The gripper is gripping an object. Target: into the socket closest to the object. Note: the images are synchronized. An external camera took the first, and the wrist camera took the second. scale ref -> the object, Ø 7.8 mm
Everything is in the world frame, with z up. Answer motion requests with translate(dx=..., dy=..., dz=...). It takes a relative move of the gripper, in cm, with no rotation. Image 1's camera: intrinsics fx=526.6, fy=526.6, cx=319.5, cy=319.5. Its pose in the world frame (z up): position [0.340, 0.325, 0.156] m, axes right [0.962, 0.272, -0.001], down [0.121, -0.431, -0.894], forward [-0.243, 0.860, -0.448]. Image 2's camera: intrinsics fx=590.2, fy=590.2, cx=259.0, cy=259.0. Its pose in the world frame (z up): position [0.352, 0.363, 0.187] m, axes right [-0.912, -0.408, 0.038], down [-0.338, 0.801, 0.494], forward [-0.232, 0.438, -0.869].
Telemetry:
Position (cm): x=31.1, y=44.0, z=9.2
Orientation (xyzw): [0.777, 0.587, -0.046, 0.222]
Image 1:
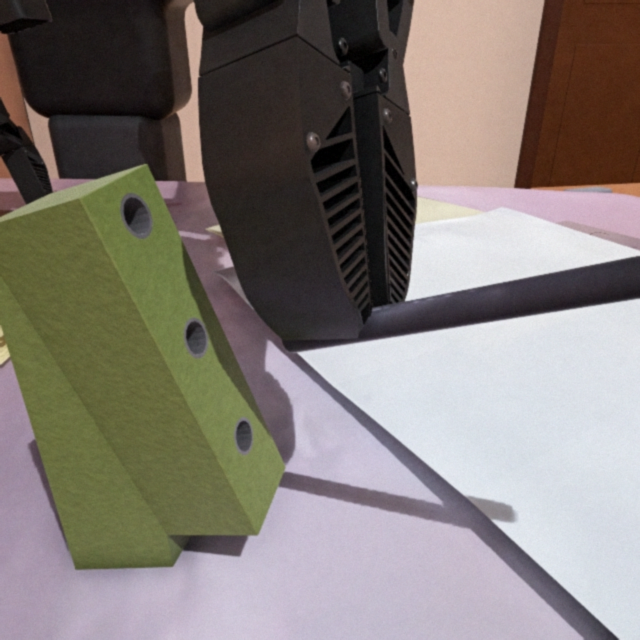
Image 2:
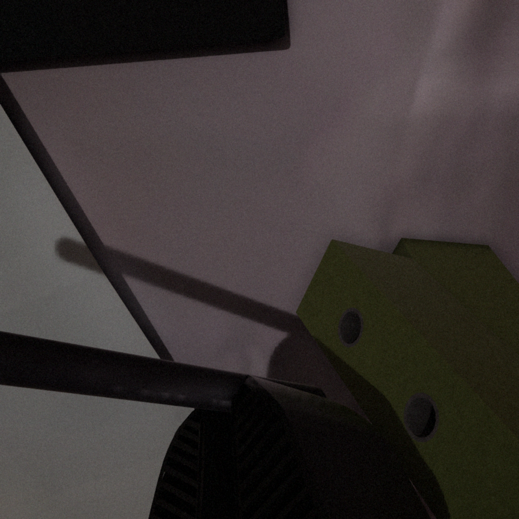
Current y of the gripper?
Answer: 44.0 cm
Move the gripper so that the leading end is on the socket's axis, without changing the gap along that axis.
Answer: translate(dx=-0.2, dy=-0.5, dz=0.6)
